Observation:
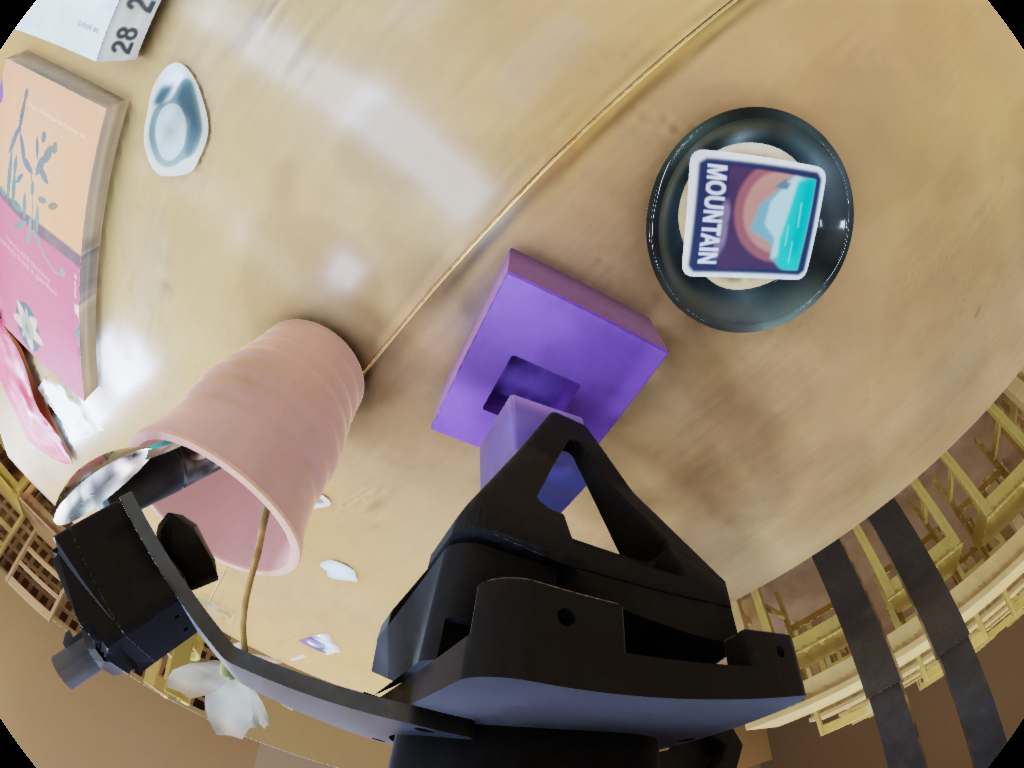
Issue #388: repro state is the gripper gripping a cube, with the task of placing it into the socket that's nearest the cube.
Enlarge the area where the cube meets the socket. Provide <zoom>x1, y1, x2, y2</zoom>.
<zoom>470, 300, 640, 470</zoom>
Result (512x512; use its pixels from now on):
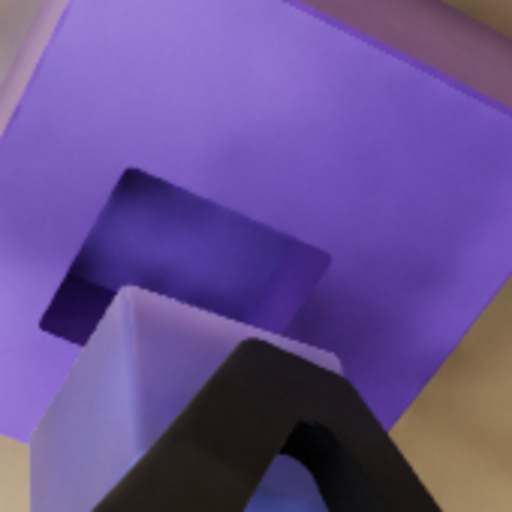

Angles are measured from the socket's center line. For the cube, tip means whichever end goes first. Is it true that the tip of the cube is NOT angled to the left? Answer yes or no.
no

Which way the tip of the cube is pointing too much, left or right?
It points too much to the left.

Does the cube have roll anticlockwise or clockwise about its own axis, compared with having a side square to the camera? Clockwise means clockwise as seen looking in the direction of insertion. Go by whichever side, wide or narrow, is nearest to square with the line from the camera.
clockwise

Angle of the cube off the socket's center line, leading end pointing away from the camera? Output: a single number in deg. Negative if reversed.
-4

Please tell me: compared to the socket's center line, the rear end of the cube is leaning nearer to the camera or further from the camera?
further

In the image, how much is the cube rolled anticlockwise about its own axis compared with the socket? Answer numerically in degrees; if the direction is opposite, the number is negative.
0
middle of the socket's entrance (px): (183, 293)
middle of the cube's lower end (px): (181, 396)
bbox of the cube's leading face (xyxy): [25, 278, 341, 495]
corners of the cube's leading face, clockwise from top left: (122, 278), (341, 352), (230, 495), (25, 437)
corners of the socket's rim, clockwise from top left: (127, 164), (335, 256), (231, 405), (35, 328)
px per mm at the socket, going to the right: 7.3
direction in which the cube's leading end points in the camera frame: [-0.07, -0.61, 0.79]
